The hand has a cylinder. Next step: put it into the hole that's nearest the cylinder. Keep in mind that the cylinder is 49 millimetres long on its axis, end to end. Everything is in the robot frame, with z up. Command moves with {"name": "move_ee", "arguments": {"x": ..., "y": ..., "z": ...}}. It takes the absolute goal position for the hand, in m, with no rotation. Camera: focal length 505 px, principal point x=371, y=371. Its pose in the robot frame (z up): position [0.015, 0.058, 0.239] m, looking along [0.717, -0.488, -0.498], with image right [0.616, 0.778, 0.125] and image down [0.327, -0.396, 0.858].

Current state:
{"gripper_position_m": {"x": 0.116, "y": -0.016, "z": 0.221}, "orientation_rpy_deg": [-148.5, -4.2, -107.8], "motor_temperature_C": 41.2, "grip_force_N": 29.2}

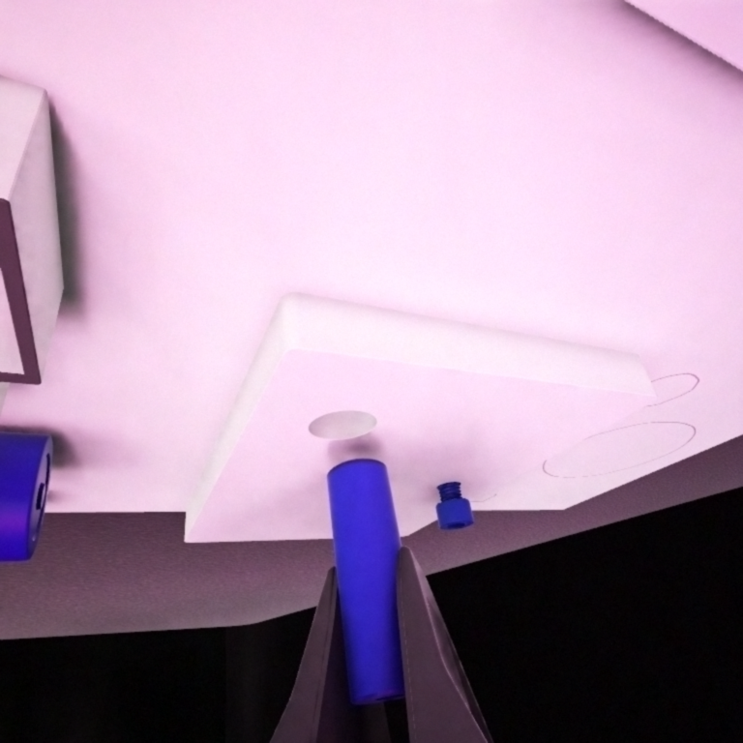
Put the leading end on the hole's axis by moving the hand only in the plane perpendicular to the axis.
{"name": "move_ee", "arguments": {"x": 0.109, "y": -0.013, "z": 0.221}}
